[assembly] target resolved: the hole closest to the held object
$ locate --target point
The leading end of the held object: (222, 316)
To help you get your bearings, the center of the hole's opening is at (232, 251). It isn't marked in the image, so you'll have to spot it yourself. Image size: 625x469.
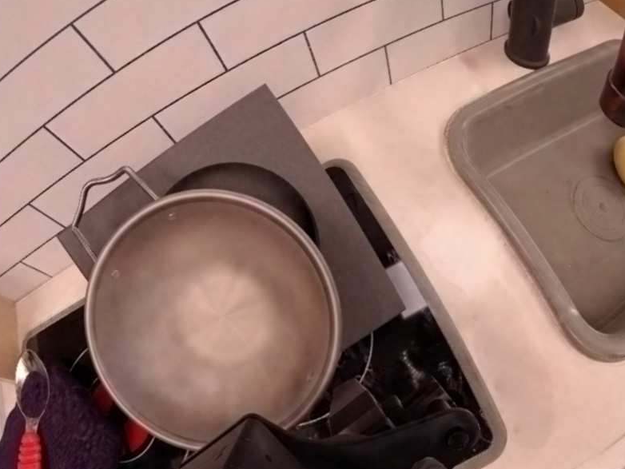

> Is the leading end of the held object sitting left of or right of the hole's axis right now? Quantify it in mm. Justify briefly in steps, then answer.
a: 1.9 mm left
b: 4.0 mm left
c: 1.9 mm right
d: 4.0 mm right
Leading end at (222, 316), hole at (232, 251)
Gap along the axis ≈ 10.6 mm
Pushed straight in, it lands at (223, 308)
Its miss has a component of 9.1 px left
Scale that way ≈ 2.25 px/mm
Offset = 9.1 / 2.25 = 4.0 mm
So: b
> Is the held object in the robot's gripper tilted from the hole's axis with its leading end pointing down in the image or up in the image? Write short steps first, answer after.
Leading end at (222, 316)
30 mm back along its center line: (201, 327)
If it were straight, that would be at (217, 342)
The difference has a component of 13.8 px up in the image
At about 2.59 px/mm, that's 13.8 / 2.59 = 5.3 mm
Its back end leans asin(5.3 / 30) = 10° that way, so its leading end points down in the image
So: Down
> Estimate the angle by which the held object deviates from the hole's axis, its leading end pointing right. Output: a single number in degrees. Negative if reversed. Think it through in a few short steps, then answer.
Leading end at (222, 316)
30 mm back along its center line: (201, 327)
If it were straight, that would be at (217, 342)
The difference has a component of 15.9 px left
At about 2.78 px/mm, that's 15.9 / 2.78 = 5.7 mm
Its back end leans asin(5.7 / 30) = 11° that way, so its leading end points right
So: 11
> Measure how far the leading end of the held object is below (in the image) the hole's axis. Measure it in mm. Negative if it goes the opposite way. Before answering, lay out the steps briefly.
Leading end at (222, 316), hole at (232, 251)
Gap along the axis ≈ 10.6 mm
Pushed straight in, it lands at (223, 308)
Its miss has a component of 57.6 px down in the image
Scale that way ≈ 2.19 px/mm
Offset = 57.6 / 2.19 = 26.3 mm
So: 26.3
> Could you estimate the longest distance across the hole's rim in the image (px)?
174 px
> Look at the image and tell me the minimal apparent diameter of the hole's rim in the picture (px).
170 px
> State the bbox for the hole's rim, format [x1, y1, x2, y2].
[146, 162, 319, 333]
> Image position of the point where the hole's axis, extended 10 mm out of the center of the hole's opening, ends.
(231, 255)
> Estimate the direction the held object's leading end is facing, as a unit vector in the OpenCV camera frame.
[0.22, -0.05, 0.97]
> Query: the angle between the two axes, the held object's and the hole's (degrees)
15°
